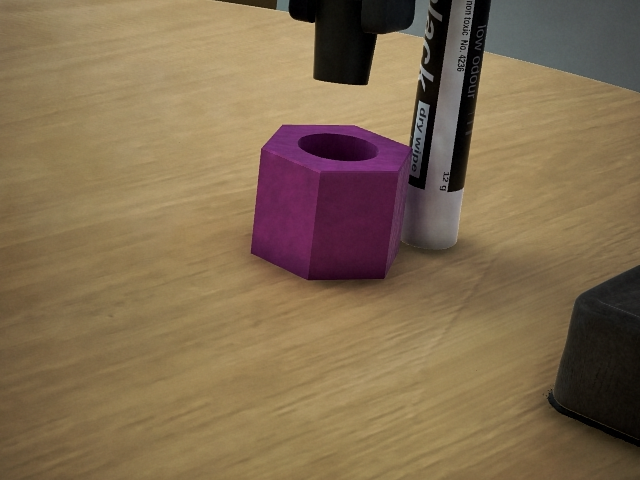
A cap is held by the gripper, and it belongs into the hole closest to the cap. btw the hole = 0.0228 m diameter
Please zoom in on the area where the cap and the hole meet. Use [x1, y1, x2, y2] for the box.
[210, 0, 430, 220]
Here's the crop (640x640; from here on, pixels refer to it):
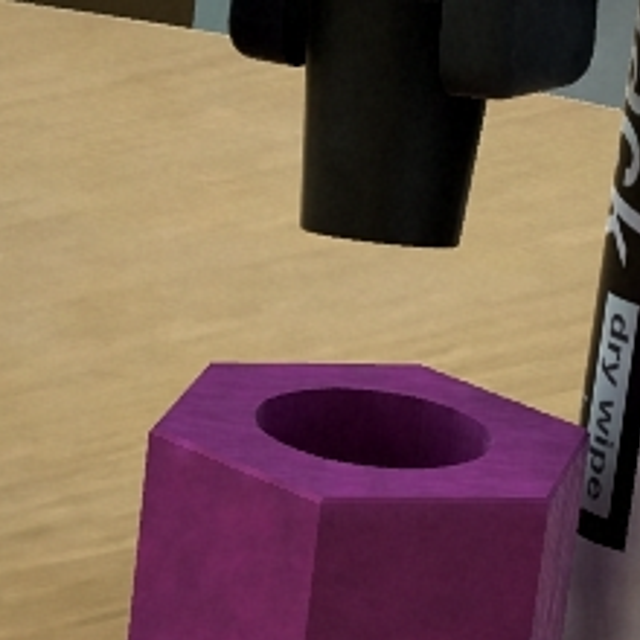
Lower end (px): [379, 238]
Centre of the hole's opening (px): [373, 427]
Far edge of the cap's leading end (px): [379, 233]
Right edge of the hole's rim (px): [493, 442]
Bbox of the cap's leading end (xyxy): [298, 228, 459, 249]
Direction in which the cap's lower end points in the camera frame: [-0.11, 0.98, 0.16]
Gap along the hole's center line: 18.7 mm
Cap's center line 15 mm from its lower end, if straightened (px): [397, 83]
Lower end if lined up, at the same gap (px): [396, 240]
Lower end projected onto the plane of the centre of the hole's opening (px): [356, 426]
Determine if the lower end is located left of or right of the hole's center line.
Left
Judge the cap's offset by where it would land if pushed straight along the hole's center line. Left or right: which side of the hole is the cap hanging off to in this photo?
left
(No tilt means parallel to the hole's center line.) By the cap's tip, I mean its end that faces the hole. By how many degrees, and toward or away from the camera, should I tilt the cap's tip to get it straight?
13 degrees, away from the camera.
